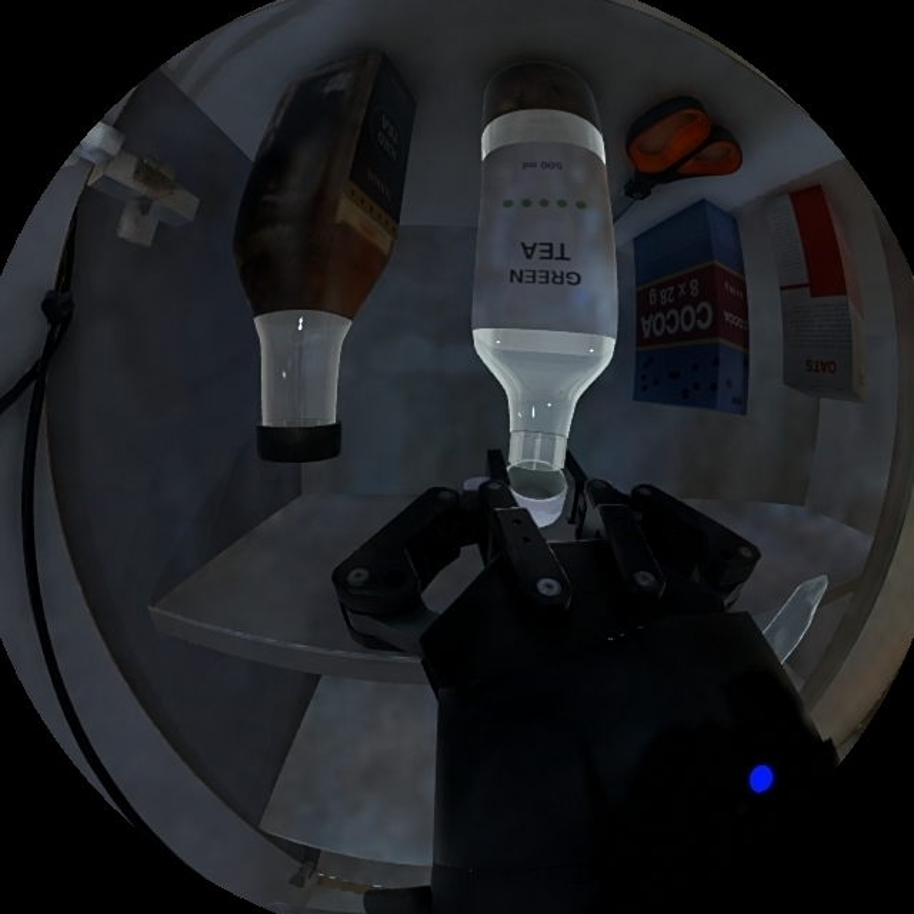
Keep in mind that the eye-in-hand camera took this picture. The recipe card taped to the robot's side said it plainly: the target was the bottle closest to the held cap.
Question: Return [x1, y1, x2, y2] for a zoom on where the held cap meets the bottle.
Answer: [470, 410, 620, 560]
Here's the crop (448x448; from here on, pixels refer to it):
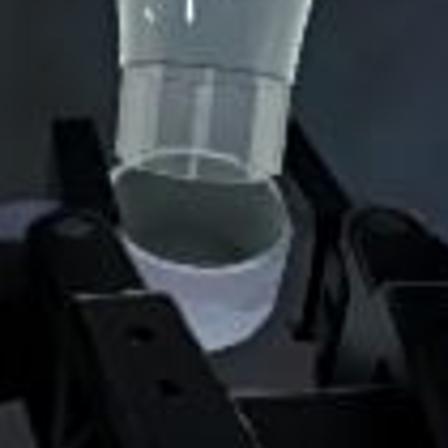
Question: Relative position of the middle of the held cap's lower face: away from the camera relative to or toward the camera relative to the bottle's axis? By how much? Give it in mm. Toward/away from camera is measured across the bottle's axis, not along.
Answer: Hard to tell from this view: probably between 11.0 mm toward and 3.0 mm away. I'd look again from closer, or from another side.
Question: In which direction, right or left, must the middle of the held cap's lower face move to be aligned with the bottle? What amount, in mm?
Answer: Left, 0.5 mm
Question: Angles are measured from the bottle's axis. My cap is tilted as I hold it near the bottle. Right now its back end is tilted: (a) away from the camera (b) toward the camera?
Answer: a
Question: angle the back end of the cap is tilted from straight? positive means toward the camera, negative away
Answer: -25°
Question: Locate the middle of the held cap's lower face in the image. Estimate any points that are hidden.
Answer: (196, 206)
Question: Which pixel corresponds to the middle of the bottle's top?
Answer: (197, 163)
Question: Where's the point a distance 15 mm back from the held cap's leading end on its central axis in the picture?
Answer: (183, 278)
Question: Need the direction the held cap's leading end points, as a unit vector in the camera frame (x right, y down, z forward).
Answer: [-0.01, -0.81, -0.58]
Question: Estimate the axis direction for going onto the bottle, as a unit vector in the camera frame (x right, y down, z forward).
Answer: [0.06, -0.98, -0.19]
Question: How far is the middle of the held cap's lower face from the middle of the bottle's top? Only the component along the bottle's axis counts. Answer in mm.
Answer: 6.5 mm
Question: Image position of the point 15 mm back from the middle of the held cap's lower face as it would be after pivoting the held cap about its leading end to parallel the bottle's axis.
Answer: (184, 300)
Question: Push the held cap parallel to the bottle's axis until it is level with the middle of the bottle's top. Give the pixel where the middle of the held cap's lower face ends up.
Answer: (201, 164)
